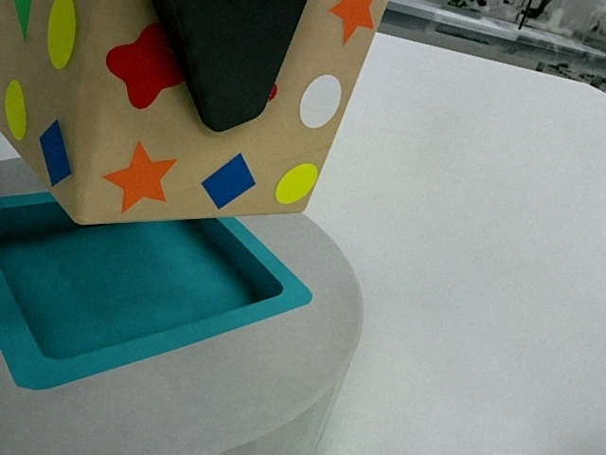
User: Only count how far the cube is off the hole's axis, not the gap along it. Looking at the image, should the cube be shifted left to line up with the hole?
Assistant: Yes
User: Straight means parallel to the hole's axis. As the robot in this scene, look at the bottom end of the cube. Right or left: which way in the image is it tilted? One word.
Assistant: left
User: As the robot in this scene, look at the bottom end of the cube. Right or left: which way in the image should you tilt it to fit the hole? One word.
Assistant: right
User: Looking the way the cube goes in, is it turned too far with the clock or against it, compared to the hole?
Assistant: Against it
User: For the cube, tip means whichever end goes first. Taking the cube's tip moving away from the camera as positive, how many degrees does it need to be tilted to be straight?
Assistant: 4.0°
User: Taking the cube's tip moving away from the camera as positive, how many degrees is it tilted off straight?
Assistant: -4.0°
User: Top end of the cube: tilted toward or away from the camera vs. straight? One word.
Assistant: away
